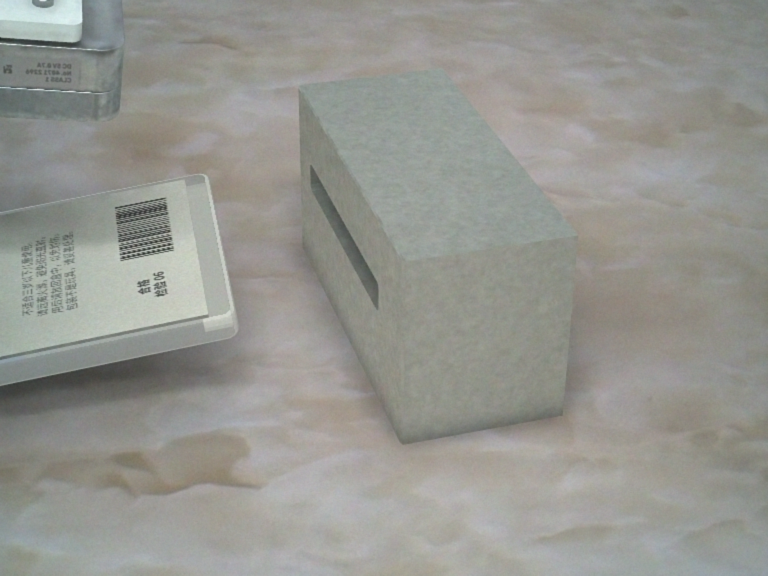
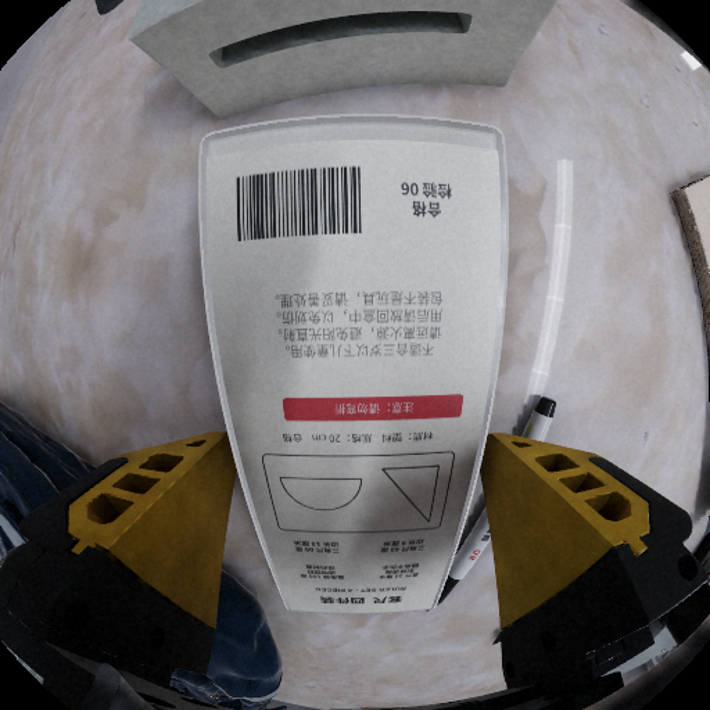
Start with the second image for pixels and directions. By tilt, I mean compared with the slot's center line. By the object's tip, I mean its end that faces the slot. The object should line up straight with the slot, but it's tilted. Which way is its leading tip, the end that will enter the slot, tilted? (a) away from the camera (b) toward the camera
b

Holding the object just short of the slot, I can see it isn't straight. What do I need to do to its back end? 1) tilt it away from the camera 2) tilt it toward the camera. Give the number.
2

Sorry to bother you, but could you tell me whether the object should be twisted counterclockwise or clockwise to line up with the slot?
Counterclockwise

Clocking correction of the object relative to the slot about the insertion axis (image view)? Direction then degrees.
CCW 4 deg

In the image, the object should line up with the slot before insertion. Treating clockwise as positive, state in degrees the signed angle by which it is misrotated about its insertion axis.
+4°

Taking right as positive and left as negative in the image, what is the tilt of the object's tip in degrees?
6°

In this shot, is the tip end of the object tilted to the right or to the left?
It's tilted to the right.
